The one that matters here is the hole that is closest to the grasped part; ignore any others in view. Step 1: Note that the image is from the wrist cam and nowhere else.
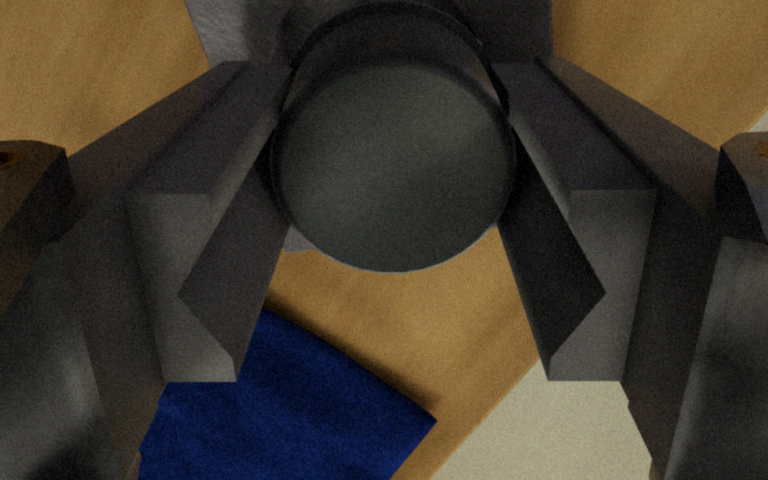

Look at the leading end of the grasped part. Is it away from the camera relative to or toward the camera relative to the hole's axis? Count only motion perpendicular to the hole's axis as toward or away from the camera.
away
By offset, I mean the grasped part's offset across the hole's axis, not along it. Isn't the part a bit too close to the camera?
No
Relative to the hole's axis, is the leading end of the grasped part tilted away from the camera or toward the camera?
away
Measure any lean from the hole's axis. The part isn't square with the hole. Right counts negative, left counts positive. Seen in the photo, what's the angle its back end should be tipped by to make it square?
2°
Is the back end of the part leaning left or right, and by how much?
Right, 2°
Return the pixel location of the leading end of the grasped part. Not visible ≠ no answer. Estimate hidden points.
(391, 113)
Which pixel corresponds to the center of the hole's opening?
(375, 79)
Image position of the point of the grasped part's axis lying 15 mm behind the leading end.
(392, 147)
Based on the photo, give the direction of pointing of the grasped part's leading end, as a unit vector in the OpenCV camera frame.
[0.00, -0.52, 0.85]
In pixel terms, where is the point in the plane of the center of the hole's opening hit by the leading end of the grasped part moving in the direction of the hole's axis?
(392, 87)
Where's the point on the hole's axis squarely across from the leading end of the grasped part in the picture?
(372, 104)
